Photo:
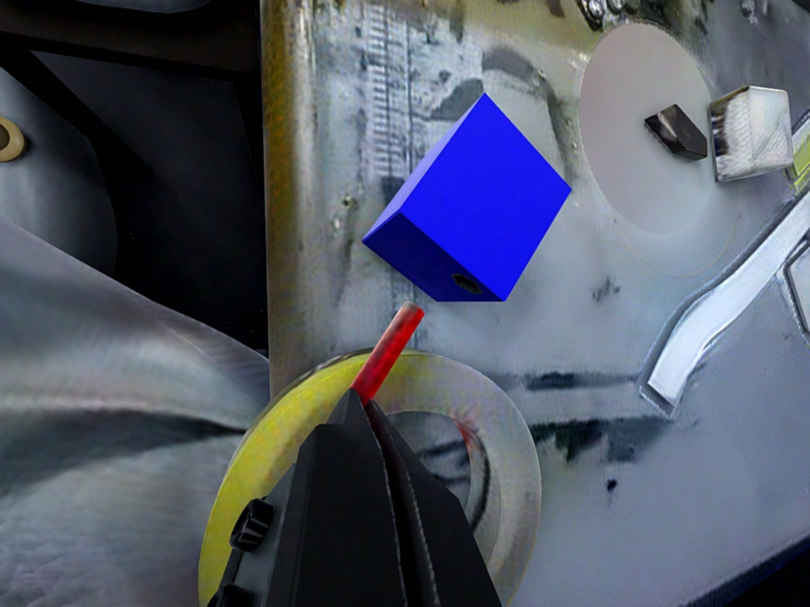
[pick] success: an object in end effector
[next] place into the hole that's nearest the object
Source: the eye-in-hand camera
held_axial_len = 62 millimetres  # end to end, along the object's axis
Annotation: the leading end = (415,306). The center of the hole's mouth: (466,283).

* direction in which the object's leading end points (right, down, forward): [0.53, -0.82, 0.21]
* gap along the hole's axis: 15 mm
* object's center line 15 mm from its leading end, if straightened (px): (385,351)
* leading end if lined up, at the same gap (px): (440,325)
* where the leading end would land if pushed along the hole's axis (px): (442,265)

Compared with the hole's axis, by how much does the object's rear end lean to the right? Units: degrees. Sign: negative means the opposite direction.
1.4

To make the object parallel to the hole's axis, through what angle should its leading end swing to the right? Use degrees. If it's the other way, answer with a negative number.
1.4

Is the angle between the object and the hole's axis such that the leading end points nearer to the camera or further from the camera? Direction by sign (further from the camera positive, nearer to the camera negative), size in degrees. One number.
0.8

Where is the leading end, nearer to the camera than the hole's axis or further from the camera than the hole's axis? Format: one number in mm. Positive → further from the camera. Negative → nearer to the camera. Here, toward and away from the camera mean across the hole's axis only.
-2

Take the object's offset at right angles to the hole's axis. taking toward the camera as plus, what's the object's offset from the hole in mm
+2 mm

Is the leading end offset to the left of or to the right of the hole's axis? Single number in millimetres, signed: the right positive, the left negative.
-9

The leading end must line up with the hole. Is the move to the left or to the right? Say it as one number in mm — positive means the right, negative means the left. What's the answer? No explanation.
9
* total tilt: 1.6°
